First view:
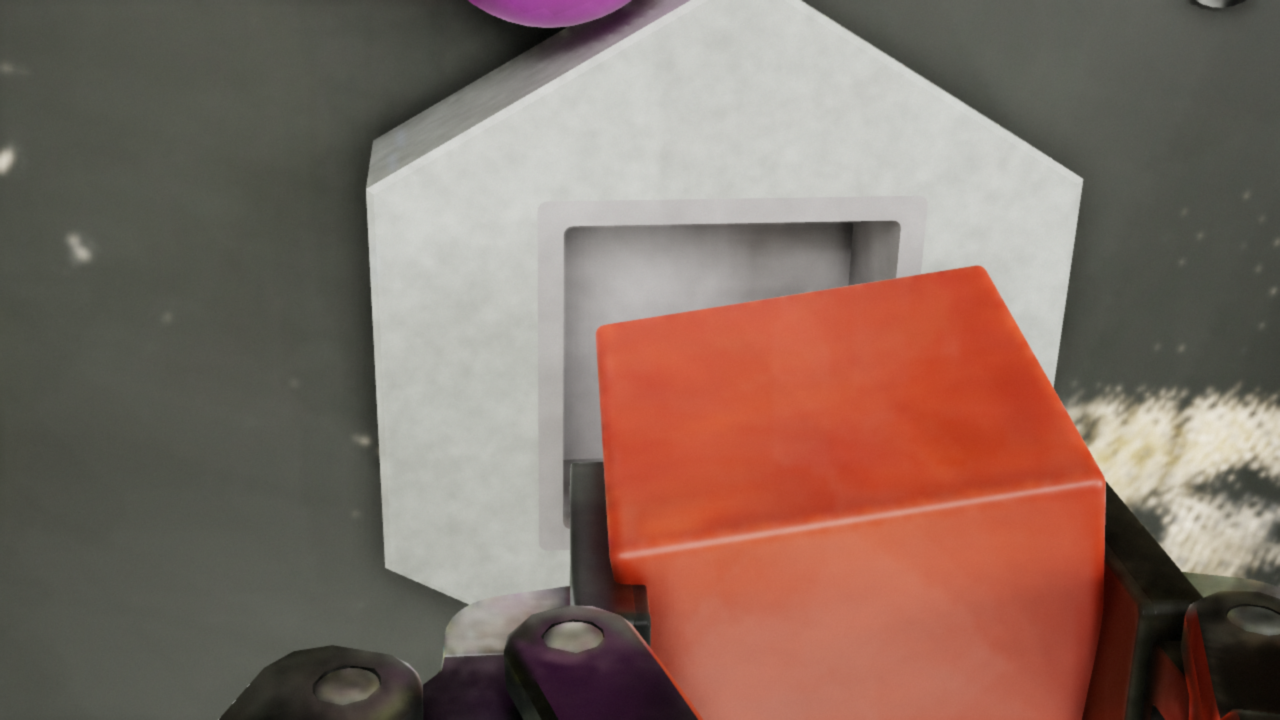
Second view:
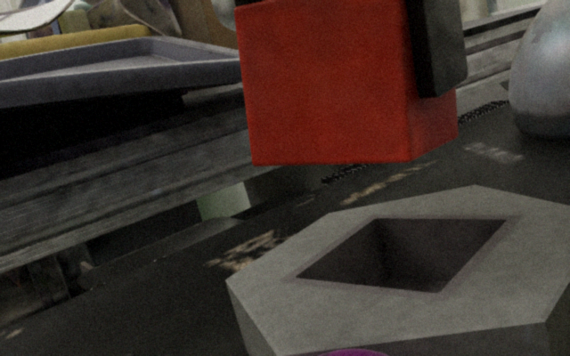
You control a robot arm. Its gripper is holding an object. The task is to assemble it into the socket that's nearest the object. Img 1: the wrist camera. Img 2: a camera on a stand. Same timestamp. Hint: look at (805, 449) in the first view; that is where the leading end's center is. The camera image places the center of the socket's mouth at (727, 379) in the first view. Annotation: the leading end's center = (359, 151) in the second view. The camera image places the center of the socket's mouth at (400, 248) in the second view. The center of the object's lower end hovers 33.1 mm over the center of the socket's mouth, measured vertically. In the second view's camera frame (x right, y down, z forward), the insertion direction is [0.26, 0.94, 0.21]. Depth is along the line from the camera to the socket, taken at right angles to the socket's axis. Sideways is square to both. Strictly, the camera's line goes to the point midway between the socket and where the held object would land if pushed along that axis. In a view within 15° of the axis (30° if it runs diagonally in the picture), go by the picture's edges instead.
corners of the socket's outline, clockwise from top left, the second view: (294, 277), (375, 218), (507, 219), (438, 293)
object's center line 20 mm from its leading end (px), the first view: (832, 548)
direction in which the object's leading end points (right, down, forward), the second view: [0.11, 0.98, 0.16]
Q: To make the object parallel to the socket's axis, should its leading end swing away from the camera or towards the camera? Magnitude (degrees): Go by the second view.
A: away, 4 deg
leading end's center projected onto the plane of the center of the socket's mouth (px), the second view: (384, 253)
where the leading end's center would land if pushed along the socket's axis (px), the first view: (752, 351)
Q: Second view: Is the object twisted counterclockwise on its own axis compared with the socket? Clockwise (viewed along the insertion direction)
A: yes
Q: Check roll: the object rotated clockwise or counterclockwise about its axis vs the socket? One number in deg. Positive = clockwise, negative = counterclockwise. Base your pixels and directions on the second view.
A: -11
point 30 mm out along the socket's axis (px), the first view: (771, 470)
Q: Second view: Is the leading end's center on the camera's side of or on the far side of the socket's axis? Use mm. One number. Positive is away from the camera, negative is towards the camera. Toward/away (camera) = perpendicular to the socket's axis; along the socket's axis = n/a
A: -1.5
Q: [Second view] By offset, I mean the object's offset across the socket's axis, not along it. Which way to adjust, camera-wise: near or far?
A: Far.
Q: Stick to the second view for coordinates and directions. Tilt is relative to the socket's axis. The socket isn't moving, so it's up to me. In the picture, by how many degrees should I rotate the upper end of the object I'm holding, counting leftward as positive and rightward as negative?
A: 8°
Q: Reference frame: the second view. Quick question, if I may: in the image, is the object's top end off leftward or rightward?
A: It is off 8° rightward.
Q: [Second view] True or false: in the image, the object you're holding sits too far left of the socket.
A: True
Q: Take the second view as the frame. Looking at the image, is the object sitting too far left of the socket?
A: Yes
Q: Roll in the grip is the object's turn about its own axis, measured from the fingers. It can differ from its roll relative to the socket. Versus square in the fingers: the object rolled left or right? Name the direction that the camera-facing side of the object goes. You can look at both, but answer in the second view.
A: right
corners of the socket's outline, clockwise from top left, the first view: (563, 226), (901, 220), (873, 515), (563, 529)
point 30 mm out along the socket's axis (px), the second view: (379, 156)
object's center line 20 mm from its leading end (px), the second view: (353, 83)
